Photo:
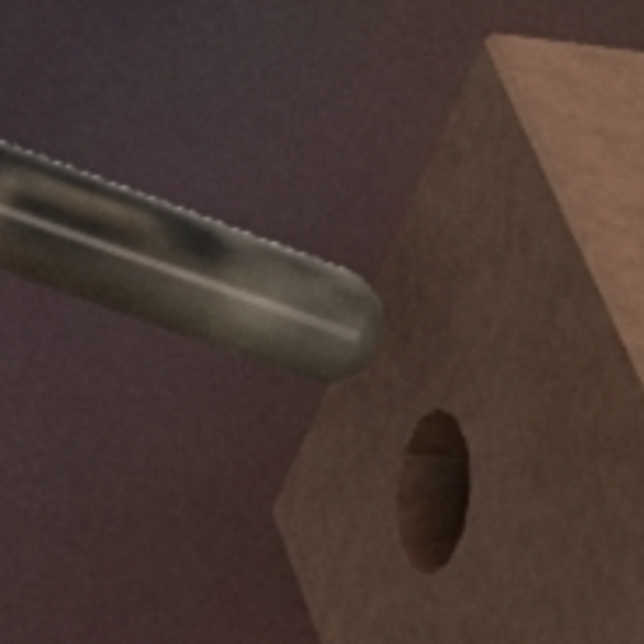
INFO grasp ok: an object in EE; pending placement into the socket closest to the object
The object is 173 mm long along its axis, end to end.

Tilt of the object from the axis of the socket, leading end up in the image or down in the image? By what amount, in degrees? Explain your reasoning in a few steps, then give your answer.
Leading end at (361, 337)
20 mm back along its center line: (89, 238)
If it were straight, that would be at (72, 308)
The difference has a component of 71.6 px up in the image
At about 15.95 px/mm, that's 71.6 / 15.95 = 4.5 mm
Its rear end leans asin(4.5 / 20) = 13° that way, so its leading end points down in the image
Answer: Down, 13°
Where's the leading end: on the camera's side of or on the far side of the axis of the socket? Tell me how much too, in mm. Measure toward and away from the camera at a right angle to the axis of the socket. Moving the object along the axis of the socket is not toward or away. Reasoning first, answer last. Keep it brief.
Leading end at (361, 337), socket at (433, 491)
Gap along the axis ≈ 9.3 mm
Pushed straight in, it lands at (490, 350)
Its miss has a component of 44.4 px towards the camera
Scale that way ≈ 6.75 px/mm
Offset = 44.4 / 6.75 = 6.6 mm
Answer: Camera's side, 6.6 mm
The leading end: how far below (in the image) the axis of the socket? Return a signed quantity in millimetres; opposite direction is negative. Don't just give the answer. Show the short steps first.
Leading end at (361, 337), socket at (433, 491)
Gap along the axis ≈ 9.3 mm
Pushed straight in, it lands at (490, 350)
Its miss has a component of 145.6 px up in the image
Scale that way ≈ 15.27 px/mm
Offset = 145.6 / 15.27 = 9.5 mm
Answer: -9.5
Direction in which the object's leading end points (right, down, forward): [0.88, 0.31, 0.37]
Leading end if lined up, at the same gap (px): (305, 480)
